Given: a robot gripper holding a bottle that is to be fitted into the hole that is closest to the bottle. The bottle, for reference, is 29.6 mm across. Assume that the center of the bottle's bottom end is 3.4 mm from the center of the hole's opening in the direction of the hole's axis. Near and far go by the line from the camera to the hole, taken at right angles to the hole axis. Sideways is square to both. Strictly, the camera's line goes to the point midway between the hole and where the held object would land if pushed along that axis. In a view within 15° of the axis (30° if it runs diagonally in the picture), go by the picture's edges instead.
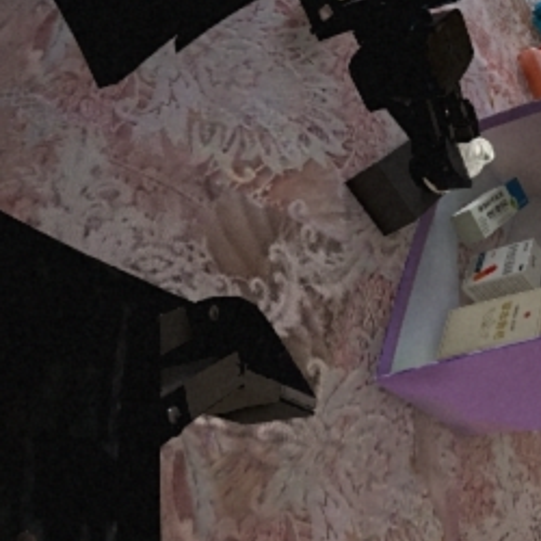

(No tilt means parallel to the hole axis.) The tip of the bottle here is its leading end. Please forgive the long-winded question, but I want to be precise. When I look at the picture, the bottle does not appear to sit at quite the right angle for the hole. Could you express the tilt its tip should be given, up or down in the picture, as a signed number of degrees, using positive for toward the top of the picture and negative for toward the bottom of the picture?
+5°

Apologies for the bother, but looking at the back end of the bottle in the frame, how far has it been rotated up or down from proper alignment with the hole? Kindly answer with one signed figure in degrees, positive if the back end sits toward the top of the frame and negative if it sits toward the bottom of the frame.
+5°

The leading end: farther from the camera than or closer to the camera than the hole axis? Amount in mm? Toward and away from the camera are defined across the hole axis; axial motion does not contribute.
Hard to tell from this view: somewhere between 1.0 mm farther and 14.0 mm farther. I'd look again from closer, or from another side.

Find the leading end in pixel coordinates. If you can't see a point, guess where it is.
(434, 179)

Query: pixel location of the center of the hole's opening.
(424, 173)

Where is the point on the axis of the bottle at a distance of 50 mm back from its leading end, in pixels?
(480, 151)

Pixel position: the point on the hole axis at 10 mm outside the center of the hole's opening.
(433, 168)

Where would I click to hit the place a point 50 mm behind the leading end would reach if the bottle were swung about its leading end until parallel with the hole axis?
(483, 155)
